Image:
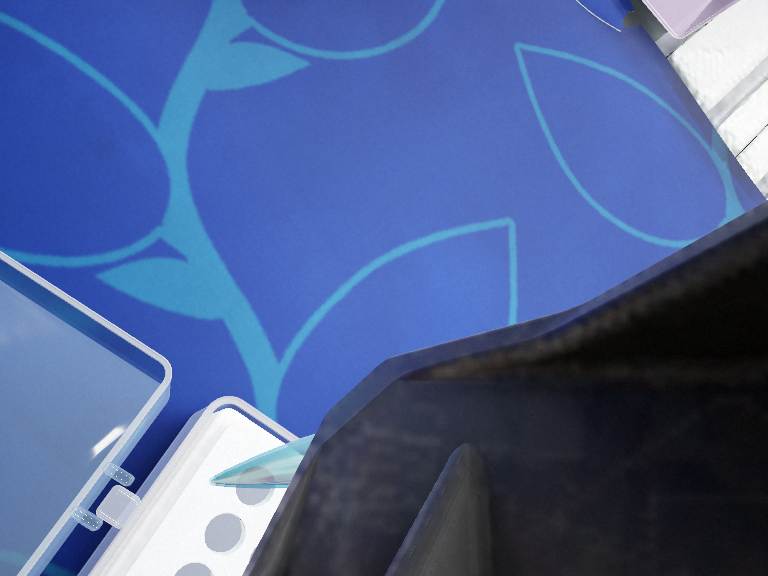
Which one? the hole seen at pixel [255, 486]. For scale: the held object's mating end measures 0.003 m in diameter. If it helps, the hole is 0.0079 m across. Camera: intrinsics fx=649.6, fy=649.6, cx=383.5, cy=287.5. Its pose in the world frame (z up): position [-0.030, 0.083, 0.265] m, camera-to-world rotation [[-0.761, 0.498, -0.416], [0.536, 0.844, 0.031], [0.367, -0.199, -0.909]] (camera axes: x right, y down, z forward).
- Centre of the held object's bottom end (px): (212, 481)
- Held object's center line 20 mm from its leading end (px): (251, 473)
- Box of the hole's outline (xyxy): [236, 466, 274, 507]
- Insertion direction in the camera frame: [-0.37, 0.20, 0.91]
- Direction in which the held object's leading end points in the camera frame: [-0.53, 0.30, 0.79]
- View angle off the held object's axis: 18°
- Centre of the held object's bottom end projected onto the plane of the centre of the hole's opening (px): (208, 478)
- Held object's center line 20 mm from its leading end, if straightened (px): (228, 490)
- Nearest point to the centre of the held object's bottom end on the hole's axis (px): (261, 489)
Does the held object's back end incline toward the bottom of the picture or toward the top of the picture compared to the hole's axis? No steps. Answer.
Up
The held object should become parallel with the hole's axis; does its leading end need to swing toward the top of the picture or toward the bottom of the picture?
Up
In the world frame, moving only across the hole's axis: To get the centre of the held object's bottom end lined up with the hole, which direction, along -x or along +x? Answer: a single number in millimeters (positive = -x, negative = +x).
6.6
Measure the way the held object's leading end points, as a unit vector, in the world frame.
[0.22, -0.01, -0.97]
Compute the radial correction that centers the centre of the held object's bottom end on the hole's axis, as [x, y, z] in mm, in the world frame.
[-6.6, 6.9, 0.0]
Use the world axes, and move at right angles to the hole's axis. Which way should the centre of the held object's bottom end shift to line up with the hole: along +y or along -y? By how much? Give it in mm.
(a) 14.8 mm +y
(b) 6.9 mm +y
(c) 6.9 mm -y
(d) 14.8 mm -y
b
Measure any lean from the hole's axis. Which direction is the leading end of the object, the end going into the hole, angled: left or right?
left
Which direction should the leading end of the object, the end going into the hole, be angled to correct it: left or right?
right
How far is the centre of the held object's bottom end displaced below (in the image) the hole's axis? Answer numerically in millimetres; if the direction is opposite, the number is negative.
-1.8
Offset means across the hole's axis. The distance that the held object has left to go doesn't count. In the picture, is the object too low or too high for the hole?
It's too high in the picture.
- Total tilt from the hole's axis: 13°
